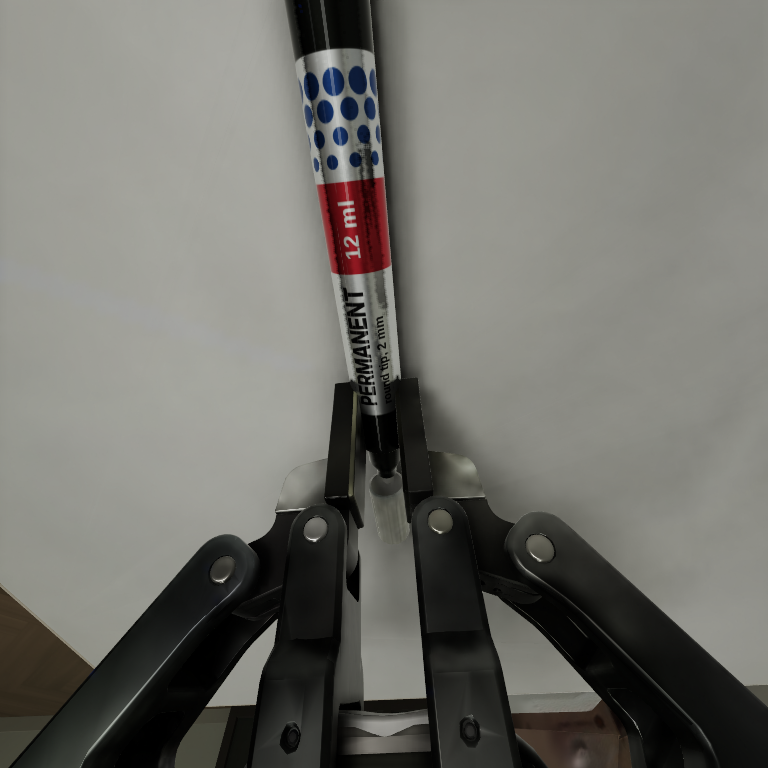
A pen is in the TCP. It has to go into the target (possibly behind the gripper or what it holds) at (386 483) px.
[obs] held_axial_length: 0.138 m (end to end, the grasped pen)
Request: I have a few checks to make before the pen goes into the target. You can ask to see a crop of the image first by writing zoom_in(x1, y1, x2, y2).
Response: zoom_in(350, 420, 450, 520)
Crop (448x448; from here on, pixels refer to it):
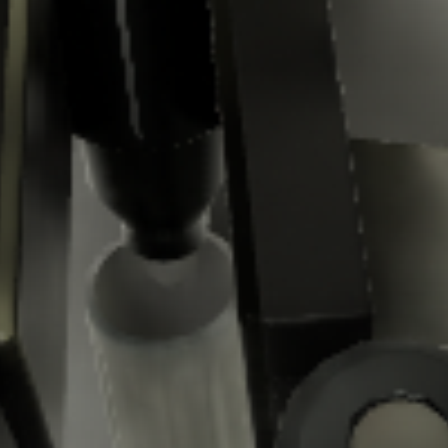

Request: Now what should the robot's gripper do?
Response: It's lined up and straight, so slide it straight in.
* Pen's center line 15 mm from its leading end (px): [155, 145]
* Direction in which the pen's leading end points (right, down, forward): [0.10, 0.85, 0.52]

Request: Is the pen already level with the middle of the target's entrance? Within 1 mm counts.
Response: Yes
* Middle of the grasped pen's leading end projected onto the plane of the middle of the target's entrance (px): [173, 284]
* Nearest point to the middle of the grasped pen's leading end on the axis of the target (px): [163, 282]
